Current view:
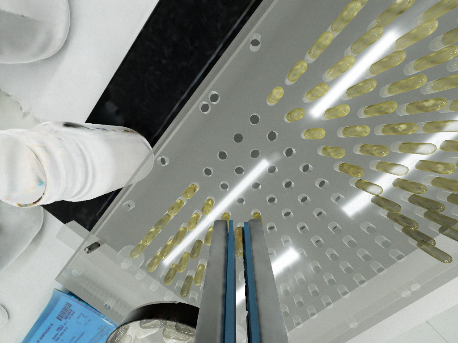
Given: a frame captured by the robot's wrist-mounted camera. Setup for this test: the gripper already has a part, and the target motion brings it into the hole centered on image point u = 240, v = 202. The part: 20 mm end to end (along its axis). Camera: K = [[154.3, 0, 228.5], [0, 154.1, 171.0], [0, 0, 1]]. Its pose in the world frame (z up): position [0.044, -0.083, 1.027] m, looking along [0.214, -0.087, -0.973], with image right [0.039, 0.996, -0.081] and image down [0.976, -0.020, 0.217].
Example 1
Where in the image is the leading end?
x=239, y=228

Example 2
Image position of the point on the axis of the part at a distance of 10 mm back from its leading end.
x=239, y=240

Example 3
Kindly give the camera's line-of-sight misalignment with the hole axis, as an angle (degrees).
23.8

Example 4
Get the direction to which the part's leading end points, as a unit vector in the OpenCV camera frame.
[0.07, -0.27, 0.96]

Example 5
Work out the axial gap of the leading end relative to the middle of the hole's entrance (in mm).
19

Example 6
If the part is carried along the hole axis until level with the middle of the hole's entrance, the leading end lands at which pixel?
x=239, y=213

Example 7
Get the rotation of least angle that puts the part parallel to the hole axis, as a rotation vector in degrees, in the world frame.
[0, -3, 0]

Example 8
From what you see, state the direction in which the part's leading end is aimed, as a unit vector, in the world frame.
[-0.06, -0.01, -1.00]

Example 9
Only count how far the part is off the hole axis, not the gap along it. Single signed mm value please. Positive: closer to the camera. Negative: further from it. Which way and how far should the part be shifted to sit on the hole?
9

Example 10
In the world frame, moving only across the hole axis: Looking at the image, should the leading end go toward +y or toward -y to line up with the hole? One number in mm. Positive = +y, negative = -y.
1

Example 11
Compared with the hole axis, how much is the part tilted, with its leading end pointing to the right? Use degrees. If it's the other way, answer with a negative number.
-0.6

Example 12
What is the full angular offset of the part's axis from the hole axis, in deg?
3.2
